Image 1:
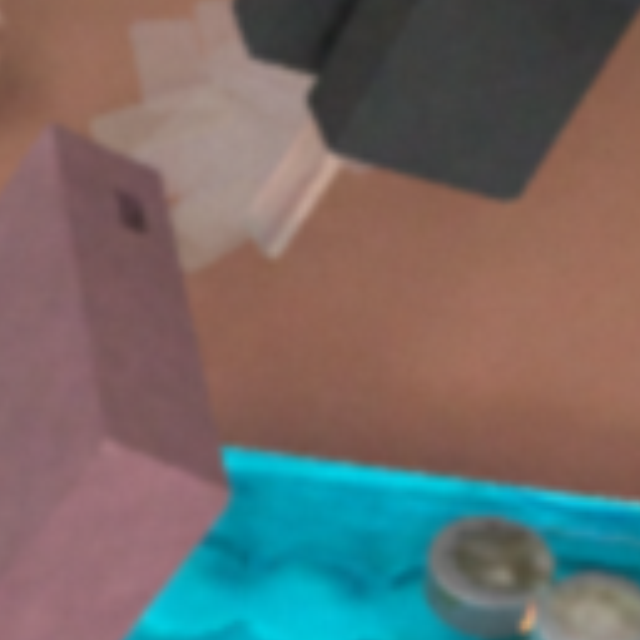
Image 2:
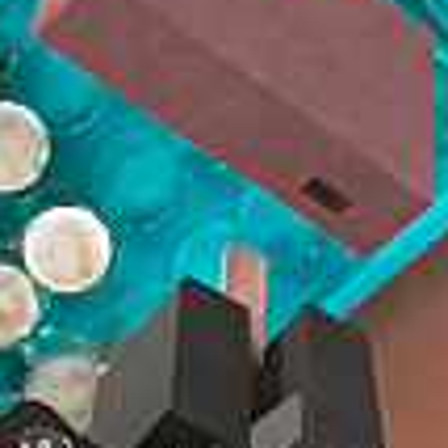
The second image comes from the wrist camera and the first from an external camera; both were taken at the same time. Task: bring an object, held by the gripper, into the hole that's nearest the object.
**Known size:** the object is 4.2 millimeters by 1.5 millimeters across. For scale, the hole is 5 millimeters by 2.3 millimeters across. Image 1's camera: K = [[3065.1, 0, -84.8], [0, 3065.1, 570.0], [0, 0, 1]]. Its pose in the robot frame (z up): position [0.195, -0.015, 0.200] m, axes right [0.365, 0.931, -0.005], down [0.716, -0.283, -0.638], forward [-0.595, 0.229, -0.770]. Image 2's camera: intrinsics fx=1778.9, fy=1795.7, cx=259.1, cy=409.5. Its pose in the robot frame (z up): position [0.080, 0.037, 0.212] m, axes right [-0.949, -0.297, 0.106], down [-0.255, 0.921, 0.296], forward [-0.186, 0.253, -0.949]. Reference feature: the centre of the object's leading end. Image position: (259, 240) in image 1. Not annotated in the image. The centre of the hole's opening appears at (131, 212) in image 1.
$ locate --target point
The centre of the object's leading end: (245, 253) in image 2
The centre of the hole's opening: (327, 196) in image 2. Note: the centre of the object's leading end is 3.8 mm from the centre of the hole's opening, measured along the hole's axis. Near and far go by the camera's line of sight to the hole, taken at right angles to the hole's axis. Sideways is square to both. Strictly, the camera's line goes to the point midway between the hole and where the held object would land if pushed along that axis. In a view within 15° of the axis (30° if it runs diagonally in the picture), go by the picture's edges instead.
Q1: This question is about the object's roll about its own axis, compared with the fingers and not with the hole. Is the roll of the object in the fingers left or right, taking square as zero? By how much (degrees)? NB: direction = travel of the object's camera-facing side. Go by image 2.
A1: Can't tell exactly from this view: probably between 22 deg left and 8 deg right. A closer look or another angle would help.

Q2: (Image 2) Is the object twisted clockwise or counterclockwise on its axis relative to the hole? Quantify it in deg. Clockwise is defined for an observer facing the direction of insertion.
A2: Hard to tell from this view: probably between 10 deg clockwise and 20 deg counterclockwise. A closer look or another angle would help.

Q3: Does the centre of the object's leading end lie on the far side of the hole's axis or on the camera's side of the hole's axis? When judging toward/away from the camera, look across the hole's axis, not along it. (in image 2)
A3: Far side

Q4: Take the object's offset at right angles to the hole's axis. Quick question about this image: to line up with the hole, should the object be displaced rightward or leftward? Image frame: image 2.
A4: It should be displaced rightward.

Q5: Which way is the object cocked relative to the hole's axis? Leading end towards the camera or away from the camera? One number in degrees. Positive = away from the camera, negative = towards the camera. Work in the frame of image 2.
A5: 2

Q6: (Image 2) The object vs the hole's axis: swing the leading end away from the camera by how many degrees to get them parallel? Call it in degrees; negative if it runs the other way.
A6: -2
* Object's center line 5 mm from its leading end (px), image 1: (294, 187)
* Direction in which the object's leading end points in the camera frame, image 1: [-0.45, 0.71, 0.54]
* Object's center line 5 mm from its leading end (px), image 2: (243, 288)
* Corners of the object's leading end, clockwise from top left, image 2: (228, 241), (268, 255), (262, 265), (222, 252)
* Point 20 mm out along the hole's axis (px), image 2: (318, 345)
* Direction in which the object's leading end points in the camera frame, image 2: [0.04, -0.72, 0.70]
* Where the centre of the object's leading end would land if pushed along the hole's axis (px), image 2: (248, 227)
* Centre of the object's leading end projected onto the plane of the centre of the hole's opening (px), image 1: (230, 279)
